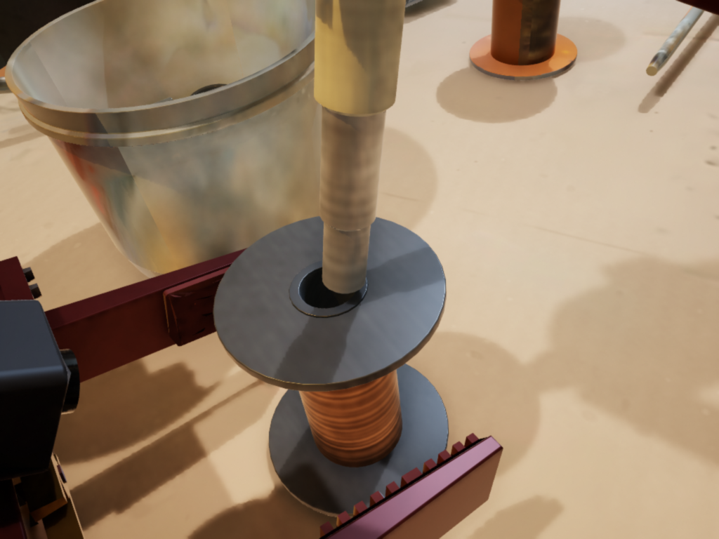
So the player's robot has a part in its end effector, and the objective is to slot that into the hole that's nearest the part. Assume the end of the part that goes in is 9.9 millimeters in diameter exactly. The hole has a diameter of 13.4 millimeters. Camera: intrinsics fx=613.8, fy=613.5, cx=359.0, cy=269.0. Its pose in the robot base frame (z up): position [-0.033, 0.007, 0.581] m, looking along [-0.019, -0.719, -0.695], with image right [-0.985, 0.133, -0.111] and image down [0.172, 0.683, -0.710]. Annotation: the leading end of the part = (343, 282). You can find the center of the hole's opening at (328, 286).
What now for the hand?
Swing the part's back end 10.6° to the left and 3.4° toward the viewer, pivoting on its leading end. Move the part 4 mm to the left and 3 mm away from the viewer. Then slide it straight in.
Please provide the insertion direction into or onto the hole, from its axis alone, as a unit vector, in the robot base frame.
[0.00, 0.00, -1.00]
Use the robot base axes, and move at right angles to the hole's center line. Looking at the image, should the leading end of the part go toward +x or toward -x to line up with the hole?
+x
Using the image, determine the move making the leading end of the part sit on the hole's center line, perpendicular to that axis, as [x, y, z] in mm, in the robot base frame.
[3.8, -2.7, 0.0]
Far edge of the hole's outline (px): (324, 266)
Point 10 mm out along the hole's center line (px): (321, 255)
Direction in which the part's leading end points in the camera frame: [-0.06, 0.77, 0.63]
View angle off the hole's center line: 44.9°
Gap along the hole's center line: 3 mm
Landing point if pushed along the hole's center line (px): (345, 291)
